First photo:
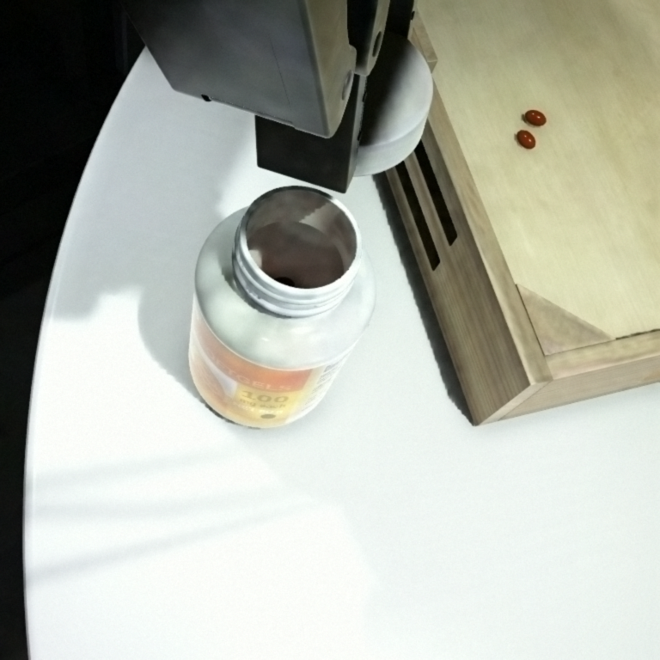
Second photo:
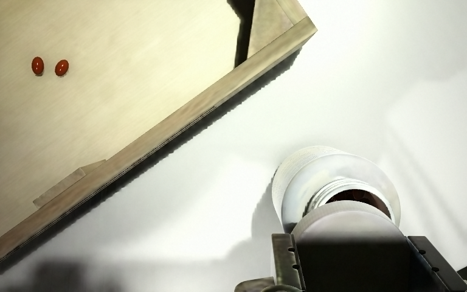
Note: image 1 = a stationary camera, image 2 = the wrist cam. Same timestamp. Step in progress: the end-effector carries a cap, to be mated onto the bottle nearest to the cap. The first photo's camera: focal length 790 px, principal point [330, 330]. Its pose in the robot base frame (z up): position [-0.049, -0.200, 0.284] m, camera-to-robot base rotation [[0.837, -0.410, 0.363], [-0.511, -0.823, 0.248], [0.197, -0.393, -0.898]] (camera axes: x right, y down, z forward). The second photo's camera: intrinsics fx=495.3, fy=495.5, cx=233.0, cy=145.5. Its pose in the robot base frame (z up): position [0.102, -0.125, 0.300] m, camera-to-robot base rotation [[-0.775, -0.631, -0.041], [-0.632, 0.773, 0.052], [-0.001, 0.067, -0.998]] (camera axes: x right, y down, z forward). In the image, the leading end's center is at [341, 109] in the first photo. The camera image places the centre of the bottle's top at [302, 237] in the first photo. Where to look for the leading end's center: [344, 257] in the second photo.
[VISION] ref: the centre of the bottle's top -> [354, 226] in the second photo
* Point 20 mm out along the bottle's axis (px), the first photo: [315, 198]
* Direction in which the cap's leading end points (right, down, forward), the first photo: [-0.11, 0.44, 0.89]
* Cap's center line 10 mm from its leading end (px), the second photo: [350, 269]
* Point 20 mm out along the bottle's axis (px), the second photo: [367, 238]
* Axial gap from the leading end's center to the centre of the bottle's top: 39.7 mm
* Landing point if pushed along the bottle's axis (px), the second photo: [323, 229]
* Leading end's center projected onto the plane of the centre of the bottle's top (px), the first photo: [312, 199]
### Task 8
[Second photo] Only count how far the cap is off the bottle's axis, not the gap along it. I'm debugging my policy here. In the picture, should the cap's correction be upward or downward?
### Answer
Upward
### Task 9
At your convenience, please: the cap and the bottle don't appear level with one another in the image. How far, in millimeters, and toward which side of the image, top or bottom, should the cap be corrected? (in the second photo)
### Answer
Toward the top, 1.6 mm
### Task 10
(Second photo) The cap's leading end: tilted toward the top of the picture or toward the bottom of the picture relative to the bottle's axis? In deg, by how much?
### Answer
5 degrees up
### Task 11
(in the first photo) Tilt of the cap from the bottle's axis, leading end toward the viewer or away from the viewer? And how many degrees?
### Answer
1 degree toward
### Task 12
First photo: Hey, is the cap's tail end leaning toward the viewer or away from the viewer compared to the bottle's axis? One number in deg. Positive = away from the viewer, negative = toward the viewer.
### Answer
+1
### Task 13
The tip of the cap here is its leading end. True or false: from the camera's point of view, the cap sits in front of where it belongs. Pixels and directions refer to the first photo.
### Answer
False
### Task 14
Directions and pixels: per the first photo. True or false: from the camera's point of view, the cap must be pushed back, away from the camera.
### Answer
False
